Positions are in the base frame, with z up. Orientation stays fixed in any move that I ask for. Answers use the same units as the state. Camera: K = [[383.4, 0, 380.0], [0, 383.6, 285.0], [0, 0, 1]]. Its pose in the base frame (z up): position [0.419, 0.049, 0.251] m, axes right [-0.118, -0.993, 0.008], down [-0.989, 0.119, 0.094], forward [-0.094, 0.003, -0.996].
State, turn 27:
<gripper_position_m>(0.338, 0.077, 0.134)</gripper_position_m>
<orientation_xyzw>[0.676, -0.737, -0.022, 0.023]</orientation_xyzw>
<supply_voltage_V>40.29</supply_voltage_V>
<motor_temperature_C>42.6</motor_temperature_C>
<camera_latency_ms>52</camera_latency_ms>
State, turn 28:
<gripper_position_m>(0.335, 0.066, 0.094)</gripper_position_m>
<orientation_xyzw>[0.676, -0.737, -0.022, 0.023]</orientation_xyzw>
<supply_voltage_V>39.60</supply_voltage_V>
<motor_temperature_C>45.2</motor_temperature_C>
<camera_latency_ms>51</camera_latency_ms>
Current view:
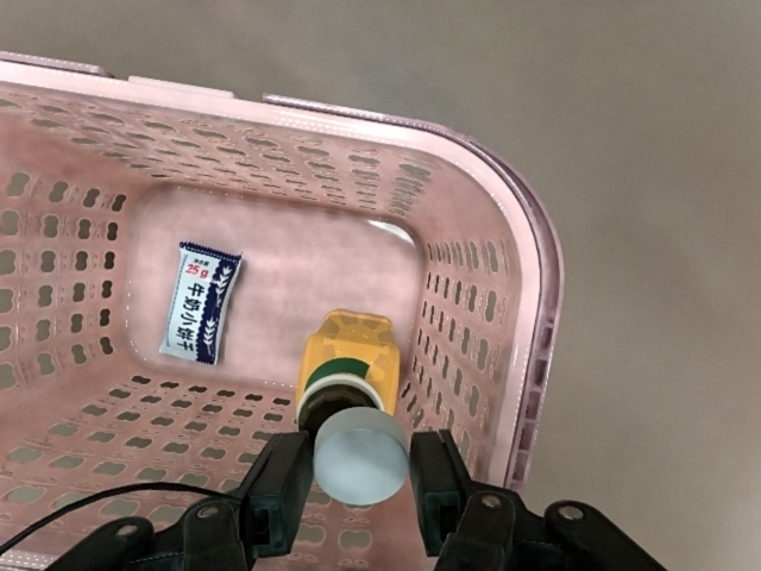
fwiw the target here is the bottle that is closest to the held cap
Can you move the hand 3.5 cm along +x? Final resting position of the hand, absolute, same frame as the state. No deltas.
(0.370, 0.066, 0.094)

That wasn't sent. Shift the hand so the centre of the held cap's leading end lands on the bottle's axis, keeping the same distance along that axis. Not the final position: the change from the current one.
(0.004, 0.010, 0.000)

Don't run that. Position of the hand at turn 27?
(0.338, 0.077, 0.134)
